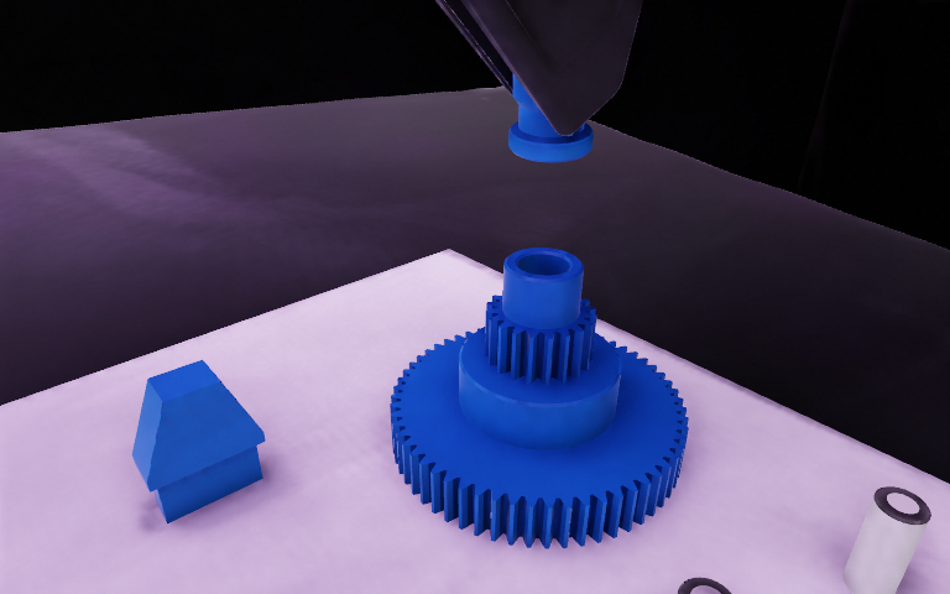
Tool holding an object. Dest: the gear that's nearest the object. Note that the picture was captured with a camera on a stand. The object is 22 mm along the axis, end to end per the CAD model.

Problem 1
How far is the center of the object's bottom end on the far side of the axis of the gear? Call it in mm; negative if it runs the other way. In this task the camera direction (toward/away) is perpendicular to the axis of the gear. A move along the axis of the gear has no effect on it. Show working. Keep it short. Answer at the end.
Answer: Leading end at (550, 147), gear at (543, 262)
Gap along the axis ≈ 22.2 mm
Pushed straight on, it lands at (543, 262)
Its miss has a component of 0.1 px toward the camera
Scale that way ≈ 2.2 px/mm
Offset = 0.1 / 2.2 = 0.0 mm
Answer: 0.0
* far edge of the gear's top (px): (544, 246)
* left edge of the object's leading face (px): (508, 146)
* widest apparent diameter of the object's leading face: 84 px
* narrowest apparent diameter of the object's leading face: 31 px
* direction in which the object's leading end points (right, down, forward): [0.02, 0.83, 0.56]
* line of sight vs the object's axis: 69 deg
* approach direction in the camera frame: [-0.01, 0.88, 0.47]
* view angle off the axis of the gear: 65 deg
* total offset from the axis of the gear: 0.2 mm
